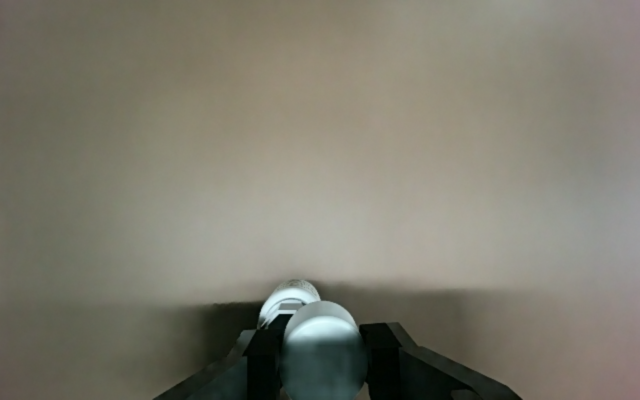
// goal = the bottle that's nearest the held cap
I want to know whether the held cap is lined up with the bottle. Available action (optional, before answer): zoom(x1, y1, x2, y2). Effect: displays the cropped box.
zoom(210, 170, 440, 400)
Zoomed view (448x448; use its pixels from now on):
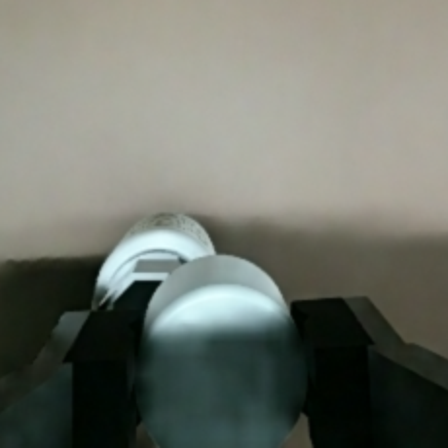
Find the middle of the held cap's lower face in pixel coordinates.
[216, 329]
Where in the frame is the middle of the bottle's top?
[151, 332]
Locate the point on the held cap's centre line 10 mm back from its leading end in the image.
[220, 363]
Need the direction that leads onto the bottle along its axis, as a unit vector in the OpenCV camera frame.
[-0.06, 0.24, 0.97]
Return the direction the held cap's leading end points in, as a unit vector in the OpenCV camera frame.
[-0.06, 0.09, 0.99]
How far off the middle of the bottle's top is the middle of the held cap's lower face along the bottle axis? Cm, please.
0.29 cm
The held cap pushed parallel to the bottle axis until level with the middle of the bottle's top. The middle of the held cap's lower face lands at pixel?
[216, 323]
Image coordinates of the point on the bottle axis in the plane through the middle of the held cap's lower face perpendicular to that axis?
[150, 339]
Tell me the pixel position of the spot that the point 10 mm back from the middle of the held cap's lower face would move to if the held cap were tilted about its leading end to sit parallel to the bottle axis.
[220, 354]
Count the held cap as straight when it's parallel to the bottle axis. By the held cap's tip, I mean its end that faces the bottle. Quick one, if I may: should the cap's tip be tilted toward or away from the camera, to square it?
Away
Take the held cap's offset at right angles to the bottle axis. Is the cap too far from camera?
No
